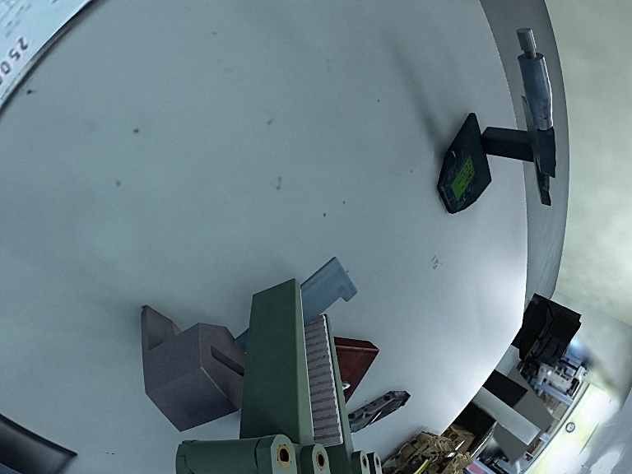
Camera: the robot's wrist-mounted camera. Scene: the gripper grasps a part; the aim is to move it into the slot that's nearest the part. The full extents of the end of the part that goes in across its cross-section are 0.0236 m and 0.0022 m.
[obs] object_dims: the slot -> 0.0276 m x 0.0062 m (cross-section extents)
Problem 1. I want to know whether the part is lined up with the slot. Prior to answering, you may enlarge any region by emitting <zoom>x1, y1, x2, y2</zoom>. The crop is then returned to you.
<zoom>170, 200, 400, 430</zoom>
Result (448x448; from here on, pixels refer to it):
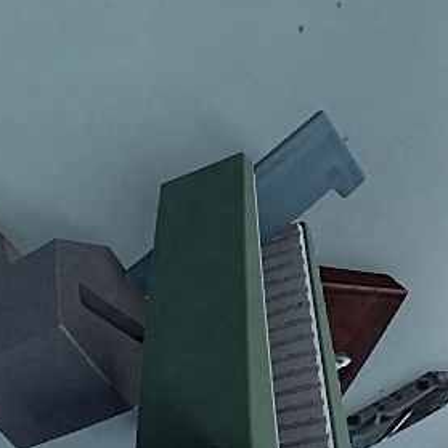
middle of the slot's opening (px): (118,319)
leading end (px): (148,297)
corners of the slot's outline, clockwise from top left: (78,281), (151,331), (155,352), (79,303)
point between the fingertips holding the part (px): (240,219)
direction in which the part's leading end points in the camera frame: [-0.78, 0.61, -0.16]
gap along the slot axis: 1.3 mm
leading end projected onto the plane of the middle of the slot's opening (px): (144,299)
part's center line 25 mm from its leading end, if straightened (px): (230,254)

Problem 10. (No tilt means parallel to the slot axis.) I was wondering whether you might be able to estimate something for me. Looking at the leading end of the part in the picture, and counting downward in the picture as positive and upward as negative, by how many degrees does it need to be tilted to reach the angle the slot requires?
-9°

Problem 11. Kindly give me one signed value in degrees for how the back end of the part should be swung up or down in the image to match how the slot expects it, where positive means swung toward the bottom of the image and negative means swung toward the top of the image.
+9°

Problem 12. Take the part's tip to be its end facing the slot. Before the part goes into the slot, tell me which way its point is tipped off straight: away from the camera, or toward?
Toward

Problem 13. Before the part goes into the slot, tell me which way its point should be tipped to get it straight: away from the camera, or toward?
Away

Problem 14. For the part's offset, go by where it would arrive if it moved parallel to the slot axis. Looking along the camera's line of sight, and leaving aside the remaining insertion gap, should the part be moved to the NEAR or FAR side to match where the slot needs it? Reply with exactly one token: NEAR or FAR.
NEAR

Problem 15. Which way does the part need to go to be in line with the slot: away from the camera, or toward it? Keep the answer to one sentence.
It needs to go toward the camera.

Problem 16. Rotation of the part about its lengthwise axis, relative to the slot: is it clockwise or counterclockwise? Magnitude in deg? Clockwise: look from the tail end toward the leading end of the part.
3° clockwise
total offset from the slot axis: 19.0 mm
